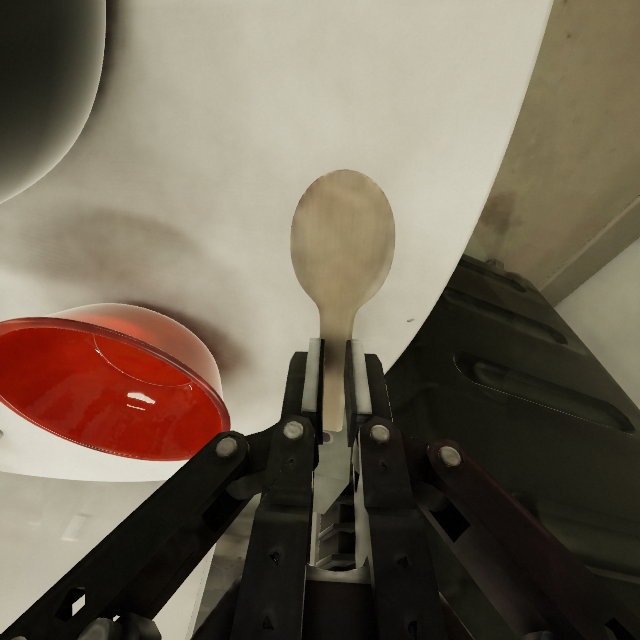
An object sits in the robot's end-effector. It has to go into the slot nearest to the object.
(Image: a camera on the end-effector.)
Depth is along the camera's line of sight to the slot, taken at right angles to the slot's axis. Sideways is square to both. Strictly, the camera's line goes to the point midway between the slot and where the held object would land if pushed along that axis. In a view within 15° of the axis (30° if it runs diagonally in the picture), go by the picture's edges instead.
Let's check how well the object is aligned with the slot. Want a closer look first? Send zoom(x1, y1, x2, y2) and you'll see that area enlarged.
zoom(290, 370, 410, 490)
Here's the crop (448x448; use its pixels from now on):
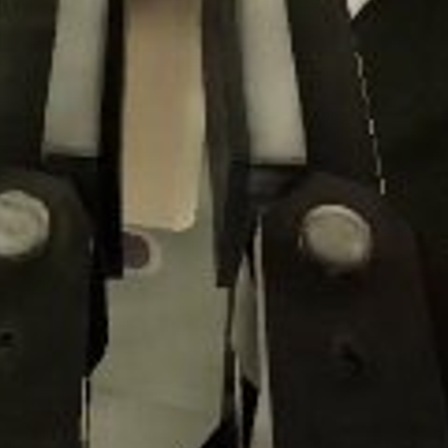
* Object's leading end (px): (147, 215)
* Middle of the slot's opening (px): (107, 244)
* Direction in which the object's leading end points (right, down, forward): [-0.01, 0.77, 0.63]
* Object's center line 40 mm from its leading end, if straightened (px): (231, 55)
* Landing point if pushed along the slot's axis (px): (116, 274)

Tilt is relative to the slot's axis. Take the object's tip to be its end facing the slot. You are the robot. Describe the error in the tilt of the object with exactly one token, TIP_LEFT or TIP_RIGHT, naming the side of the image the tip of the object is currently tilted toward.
TIP_RIGHT

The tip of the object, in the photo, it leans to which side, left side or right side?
right

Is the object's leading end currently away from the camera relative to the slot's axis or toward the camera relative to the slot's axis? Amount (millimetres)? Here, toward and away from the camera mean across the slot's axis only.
Toward, 3.6 mm
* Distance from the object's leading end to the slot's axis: 5.0 mm
